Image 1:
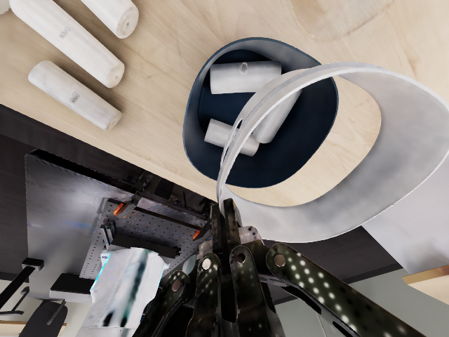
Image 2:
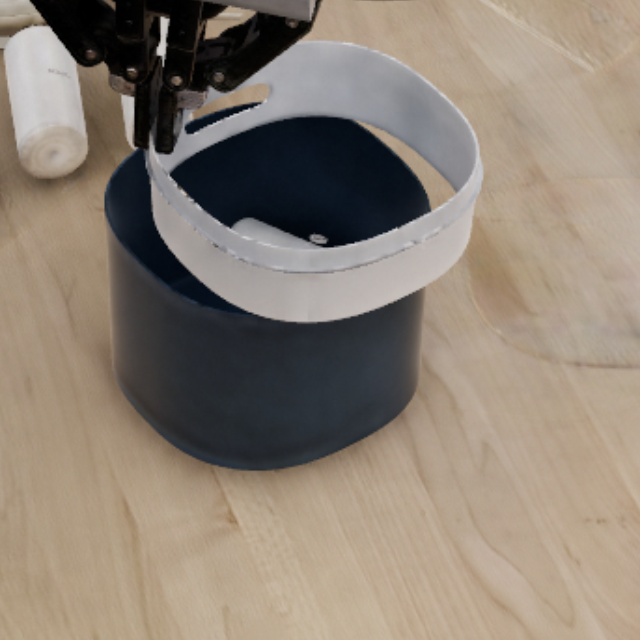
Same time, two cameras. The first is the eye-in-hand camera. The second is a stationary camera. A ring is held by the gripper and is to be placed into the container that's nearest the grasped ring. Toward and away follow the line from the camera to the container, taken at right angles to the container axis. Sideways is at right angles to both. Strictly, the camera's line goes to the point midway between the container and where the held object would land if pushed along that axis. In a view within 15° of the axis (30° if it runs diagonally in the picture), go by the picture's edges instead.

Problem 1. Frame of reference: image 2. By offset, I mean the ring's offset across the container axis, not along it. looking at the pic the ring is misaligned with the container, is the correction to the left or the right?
to the left
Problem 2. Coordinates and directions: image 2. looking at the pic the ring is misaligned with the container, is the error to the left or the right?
to the right
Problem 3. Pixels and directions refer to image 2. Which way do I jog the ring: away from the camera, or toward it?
away
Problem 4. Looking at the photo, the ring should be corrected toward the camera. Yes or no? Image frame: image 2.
No
